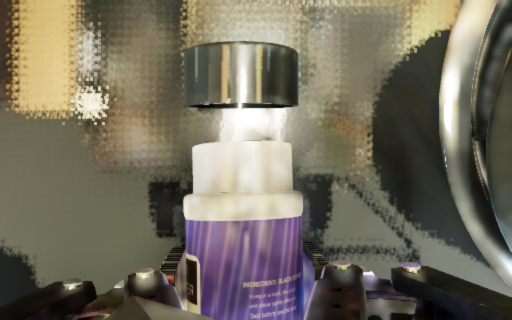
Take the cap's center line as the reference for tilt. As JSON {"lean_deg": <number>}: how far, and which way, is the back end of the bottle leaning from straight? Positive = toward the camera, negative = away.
{"lean_deg": 9}
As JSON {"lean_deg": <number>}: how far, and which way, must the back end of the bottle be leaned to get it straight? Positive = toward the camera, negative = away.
{"lean_deg": -9}
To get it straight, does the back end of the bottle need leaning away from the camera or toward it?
Away from the camera
